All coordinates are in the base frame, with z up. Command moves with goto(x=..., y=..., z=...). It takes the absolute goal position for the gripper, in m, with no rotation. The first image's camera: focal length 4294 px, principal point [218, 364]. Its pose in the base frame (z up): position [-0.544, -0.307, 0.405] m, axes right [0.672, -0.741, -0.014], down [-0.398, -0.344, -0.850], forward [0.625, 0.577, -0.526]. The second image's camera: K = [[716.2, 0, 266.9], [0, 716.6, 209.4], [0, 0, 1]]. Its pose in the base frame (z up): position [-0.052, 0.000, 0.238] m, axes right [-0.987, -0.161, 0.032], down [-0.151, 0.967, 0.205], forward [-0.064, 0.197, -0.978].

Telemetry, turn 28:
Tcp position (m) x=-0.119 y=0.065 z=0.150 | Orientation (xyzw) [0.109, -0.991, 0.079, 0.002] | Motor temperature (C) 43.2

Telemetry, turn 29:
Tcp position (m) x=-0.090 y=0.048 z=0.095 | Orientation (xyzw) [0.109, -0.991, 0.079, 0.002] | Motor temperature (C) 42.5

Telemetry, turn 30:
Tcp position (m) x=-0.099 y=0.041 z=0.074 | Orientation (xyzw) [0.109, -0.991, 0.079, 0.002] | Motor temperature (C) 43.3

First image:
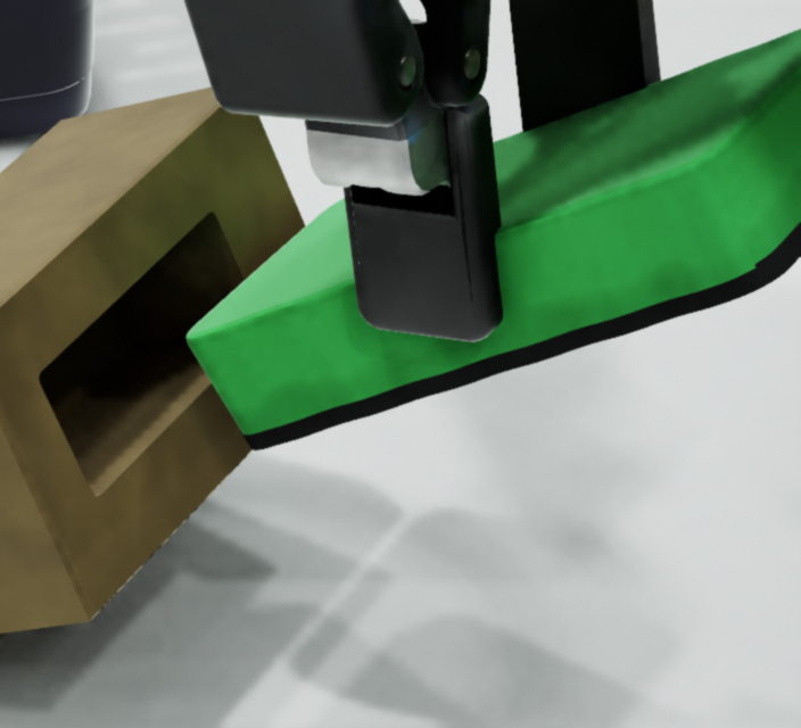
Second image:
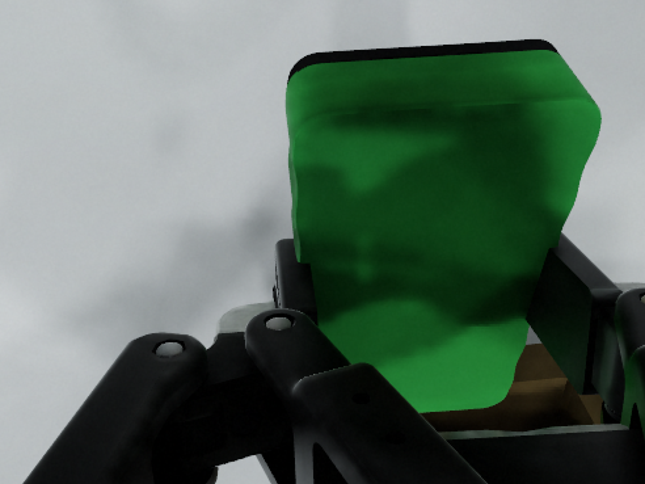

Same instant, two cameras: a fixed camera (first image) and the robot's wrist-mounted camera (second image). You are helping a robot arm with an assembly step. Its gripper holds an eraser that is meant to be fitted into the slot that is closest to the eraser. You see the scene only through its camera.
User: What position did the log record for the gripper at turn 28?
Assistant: x=-0.119 y=0.065 z=0.150
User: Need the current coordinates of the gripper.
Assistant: x=-0.099 y=0.041 z=0.074
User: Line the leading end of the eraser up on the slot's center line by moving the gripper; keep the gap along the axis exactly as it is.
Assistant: goto(x=-0.123, y=0.039, z=0.082)
